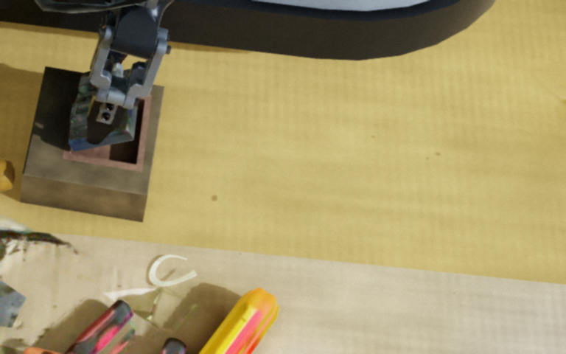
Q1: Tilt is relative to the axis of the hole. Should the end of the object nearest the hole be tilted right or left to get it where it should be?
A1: left
